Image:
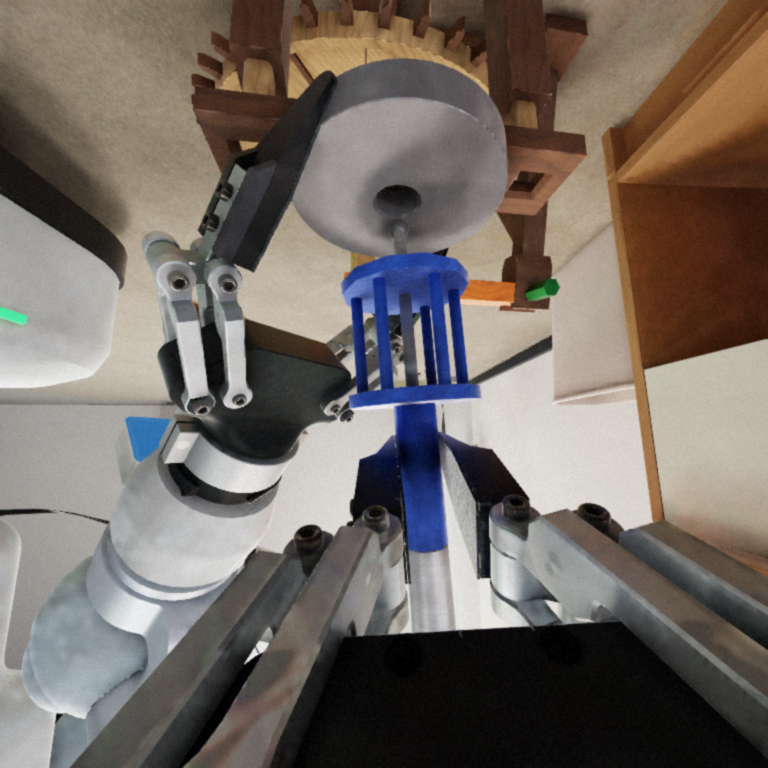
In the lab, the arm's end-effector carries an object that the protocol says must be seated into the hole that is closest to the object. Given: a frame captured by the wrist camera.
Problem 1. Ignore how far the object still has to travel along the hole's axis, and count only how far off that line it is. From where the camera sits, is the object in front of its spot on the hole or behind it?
behind

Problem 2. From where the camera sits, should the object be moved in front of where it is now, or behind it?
in front

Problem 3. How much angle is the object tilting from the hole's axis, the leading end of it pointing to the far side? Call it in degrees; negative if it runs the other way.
-4

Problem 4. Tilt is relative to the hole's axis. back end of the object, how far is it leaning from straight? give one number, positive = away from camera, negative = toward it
+4°

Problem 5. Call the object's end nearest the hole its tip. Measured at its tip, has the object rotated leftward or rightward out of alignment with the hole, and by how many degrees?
Leftward, 4°

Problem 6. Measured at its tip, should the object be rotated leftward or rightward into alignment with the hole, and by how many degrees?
Rightward, 4°

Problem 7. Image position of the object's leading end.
[398, 220]

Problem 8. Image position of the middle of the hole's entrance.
[397, 203]

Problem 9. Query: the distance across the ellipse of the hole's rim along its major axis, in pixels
45

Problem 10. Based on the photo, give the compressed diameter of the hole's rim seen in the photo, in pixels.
32

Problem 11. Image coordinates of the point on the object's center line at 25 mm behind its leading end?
[403, 278]

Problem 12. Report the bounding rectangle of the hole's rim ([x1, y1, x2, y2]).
[374, 186, 420, 217]

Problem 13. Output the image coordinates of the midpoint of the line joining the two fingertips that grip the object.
[415, 439]

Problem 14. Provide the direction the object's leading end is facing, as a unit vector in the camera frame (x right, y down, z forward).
[-0.08, -0.99, 0.11]

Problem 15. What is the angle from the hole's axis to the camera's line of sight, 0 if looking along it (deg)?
52

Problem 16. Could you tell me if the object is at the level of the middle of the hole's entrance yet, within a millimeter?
Yes

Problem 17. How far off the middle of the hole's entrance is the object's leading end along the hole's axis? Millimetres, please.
0.7 mm

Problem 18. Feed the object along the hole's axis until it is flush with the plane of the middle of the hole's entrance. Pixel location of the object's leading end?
[398, 218]

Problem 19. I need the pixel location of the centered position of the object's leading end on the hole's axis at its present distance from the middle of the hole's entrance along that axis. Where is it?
[397, 204]
